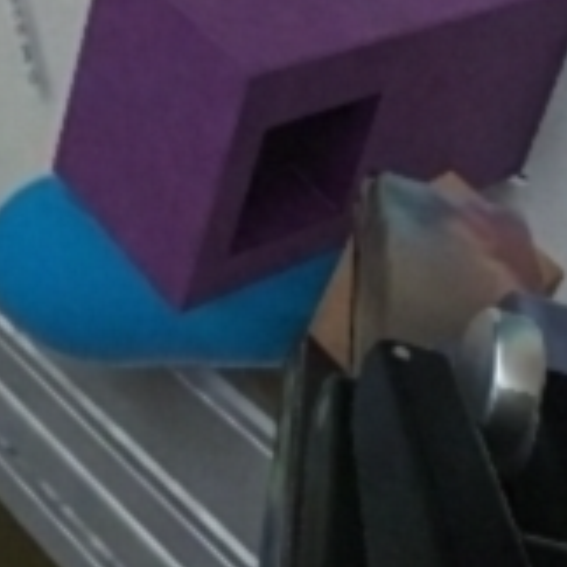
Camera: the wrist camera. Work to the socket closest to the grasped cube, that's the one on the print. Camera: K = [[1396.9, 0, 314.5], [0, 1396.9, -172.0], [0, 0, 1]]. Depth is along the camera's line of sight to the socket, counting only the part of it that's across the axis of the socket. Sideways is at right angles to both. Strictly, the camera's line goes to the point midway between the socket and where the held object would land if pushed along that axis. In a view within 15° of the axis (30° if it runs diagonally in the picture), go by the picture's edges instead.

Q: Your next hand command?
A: Swing the grasped cube's rear end 8° closer to the camera, pivoting on its leading end. Move the grasped cube 5 mm closer to the camera. Then slide it straight in.
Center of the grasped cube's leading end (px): (379, 248)
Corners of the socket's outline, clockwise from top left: (266, 128), (383, 91), (341, 213), (226, 259)
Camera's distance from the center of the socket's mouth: 18.8 cm
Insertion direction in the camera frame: [-0.64, -0.46, 0.62]
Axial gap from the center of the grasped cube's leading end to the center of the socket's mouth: 12 mm
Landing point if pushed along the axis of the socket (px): (317, 188)
